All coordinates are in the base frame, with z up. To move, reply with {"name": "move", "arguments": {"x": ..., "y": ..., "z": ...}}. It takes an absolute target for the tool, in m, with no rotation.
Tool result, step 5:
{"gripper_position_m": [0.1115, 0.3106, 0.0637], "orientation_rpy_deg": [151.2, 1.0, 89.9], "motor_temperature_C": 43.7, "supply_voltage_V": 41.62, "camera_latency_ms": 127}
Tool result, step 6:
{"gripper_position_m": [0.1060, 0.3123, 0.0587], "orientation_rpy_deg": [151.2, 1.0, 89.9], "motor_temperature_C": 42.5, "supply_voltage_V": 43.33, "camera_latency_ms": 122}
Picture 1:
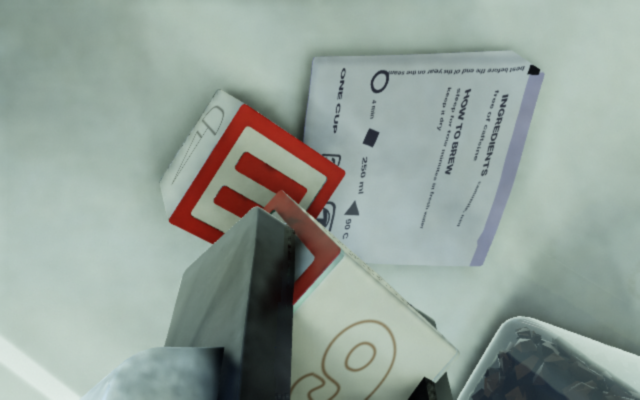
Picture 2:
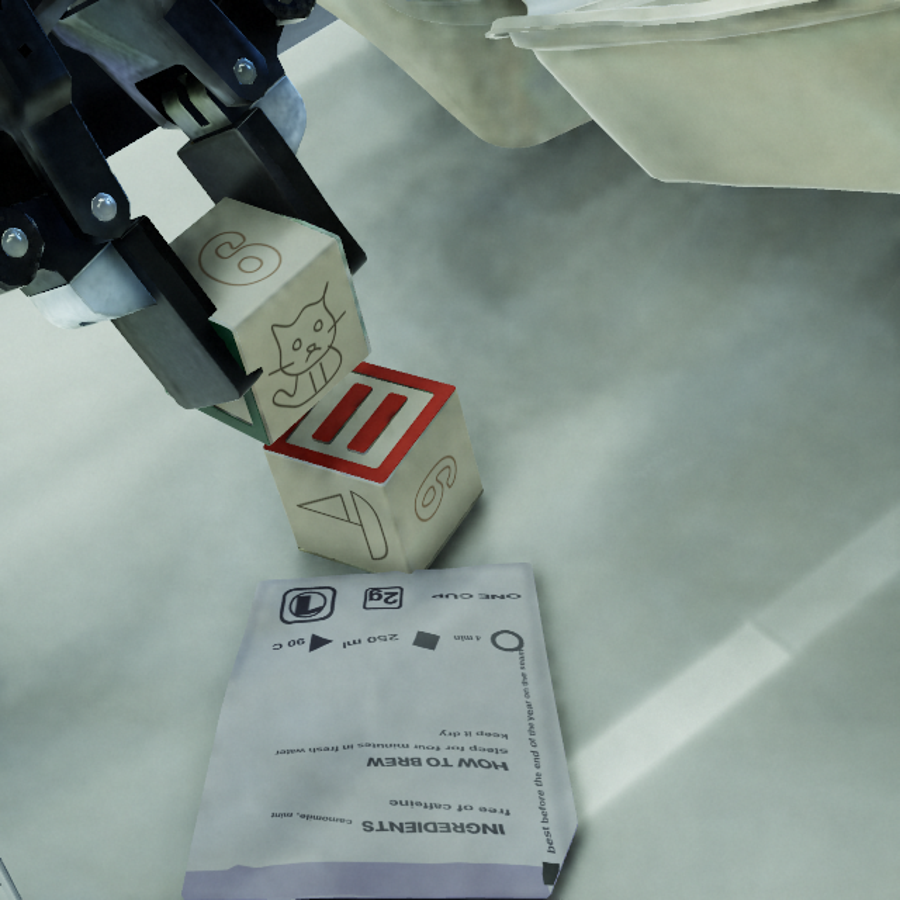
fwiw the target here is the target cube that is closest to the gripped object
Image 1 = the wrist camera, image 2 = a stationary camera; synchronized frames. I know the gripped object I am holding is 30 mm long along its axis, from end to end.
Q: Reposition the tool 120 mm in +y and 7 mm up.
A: {"name": "move", "arguments": {"x": 0.1060, "y": 0.4323, "z": 0.0657}}
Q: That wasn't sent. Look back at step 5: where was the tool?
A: [0.1115, 0.3106, 0.0637]
